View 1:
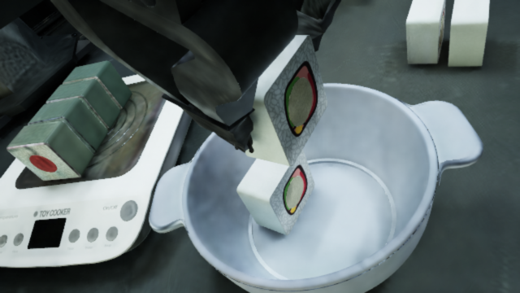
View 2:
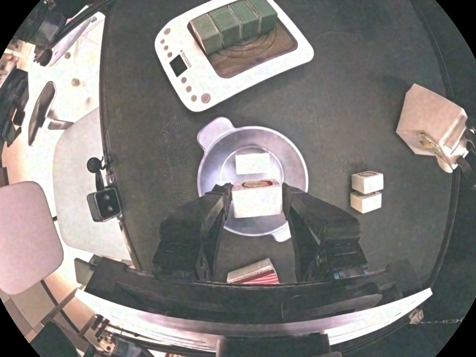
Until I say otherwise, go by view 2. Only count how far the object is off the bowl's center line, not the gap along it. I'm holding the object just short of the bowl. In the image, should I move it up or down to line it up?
up
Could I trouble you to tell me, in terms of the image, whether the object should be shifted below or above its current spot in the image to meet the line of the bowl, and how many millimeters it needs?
Above, 2 mm
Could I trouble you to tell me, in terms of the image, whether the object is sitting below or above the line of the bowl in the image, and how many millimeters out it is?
Below, 2 mm
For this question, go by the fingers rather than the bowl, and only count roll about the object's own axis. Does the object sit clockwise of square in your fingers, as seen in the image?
No
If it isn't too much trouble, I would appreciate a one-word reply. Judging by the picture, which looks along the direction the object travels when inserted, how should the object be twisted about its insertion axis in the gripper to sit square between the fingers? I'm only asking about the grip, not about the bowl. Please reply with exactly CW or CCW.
CW
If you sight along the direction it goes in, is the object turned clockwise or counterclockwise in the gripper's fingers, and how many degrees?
Counterclockwise, 6.3 degrees
